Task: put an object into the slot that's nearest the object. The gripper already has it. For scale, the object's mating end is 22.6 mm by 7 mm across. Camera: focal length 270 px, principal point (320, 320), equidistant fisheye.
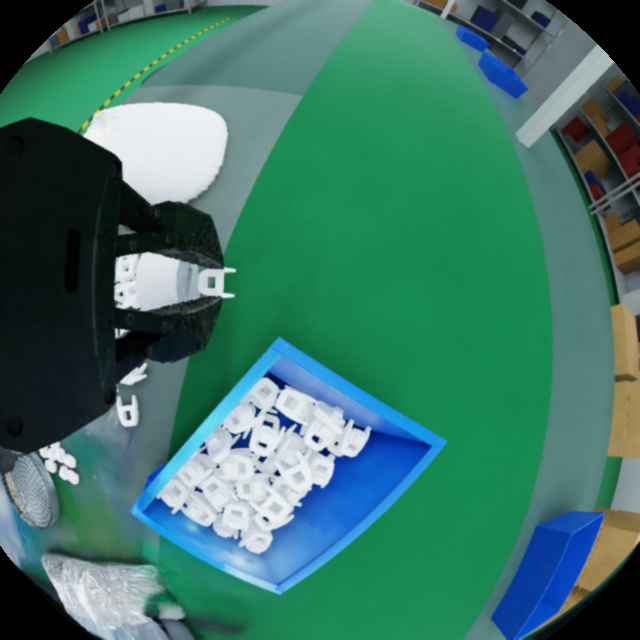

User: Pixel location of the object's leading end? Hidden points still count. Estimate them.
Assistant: (200, 282)
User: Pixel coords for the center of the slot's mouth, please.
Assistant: (188, 281)
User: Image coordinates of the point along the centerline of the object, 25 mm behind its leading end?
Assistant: (227, 282)
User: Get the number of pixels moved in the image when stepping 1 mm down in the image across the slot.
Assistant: 1.2
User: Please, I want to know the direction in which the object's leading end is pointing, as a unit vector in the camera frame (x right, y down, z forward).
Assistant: [-0.99, -0.07, 0.12]
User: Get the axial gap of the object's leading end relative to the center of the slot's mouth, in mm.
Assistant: 15 mm
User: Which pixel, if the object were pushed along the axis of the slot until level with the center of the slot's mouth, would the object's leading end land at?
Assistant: (182, 281)
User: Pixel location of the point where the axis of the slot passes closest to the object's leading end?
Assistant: (205, 281)
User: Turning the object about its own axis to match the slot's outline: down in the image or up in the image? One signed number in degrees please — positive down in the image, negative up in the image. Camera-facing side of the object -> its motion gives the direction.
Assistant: -18.1
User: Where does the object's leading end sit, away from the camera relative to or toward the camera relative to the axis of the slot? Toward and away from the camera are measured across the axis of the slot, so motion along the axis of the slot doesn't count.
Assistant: toward
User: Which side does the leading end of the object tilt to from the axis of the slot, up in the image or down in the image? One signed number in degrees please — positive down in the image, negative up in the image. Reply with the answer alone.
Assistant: 0.6
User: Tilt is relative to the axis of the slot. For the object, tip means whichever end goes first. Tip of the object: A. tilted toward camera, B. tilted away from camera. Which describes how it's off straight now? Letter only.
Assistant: B
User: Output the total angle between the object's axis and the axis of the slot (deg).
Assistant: 16.1 deg
